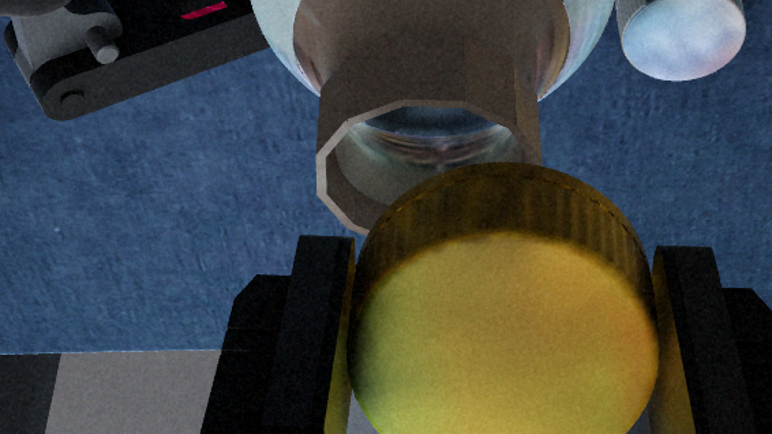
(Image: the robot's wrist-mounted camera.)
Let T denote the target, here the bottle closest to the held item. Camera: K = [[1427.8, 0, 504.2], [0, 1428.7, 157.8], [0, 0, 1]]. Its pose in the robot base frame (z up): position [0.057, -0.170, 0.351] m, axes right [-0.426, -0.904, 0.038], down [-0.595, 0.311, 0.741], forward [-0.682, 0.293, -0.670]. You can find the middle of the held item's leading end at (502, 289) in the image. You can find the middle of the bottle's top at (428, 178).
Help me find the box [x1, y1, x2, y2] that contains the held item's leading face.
[355, 160, 650, 407]

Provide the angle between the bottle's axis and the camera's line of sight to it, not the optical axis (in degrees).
49

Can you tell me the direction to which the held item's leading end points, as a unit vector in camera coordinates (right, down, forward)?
[-0.01, -0.47, 0.88]

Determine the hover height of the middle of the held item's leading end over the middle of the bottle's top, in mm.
25

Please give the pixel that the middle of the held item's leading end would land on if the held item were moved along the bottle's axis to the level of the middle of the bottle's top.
(496, 149)

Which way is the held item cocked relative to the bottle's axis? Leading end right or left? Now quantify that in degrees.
2° right

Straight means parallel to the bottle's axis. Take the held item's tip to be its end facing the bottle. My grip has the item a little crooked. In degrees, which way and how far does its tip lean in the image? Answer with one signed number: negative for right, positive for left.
-2°

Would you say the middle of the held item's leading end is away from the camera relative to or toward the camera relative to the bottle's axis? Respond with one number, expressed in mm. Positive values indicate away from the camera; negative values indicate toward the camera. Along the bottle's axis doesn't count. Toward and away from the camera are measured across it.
-6

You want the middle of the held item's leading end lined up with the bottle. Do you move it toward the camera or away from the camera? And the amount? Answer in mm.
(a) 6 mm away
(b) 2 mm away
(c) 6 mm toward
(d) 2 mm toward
a

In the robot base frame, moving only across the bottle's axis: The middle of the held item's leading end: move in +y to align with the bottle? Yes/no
yes

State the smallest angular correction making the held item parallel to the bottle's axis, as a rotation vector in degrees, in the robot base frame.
[-7, -19, 0]

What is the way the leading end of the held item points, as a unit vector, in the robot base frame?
[-0.32, 0.12, -0.94]

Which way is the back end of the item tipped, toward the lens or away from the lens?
Toward the lens

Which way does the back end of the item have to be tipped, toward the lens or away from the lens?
Away from the lens

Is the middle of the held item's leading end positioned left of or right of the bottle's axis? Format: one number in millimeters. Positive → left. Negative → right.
-10

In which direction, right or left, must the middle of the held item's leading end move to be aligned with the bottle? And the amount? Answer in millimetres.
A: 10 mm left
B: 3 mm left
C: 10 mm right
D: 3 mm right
A

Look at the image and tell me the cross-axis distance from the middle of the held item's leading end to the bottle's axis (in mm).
11
